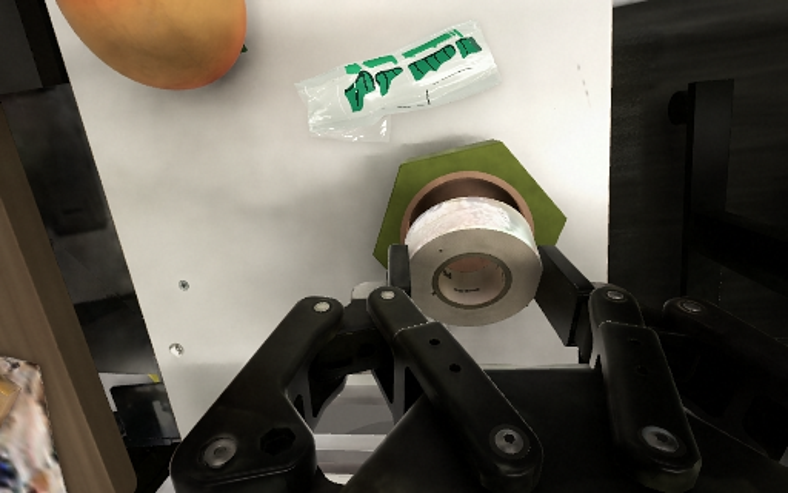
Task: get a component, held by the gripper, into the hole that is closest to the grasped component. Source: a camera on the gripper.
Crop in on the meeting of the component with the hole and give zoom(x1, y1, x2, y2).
zoom(330, 140, 570, 380)
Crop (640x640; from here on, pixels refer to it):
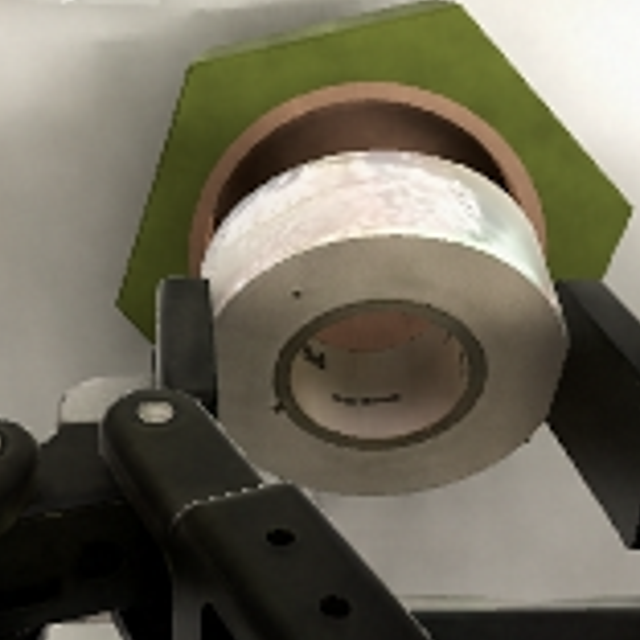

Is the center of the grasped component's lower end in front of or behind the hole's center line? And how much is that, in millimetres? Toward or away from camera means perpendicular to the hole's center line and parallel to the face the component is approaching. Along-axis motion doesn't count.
0.3 mm in front

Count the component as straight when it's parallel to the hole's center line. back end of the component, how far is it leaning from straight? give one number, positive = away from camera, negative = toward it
+23°
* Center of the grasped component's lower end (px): (368, 292)
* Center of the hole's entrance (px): (364, 260)
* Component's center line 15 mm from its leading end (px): (376, 356)
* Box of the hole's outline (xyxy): [205, 99, 527, 407]
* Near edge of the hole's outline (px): (336, 103)
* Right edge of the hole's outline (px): (527, 231)
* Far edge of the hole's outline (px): (390, 405)
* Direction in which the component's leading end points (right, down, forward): [0.06, -0.64, 0.77]
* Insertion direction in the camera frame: [0.12, -0.28, 0.95]

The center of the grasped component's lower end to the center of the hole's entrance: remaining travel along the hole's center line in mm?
Hard to tell from this far: about 6 to 27 mm. A closer look would settle it.
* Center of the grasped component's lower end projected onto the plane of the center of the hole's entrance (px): (362, 258)
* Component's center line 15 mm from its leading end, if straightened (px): (373, 321)
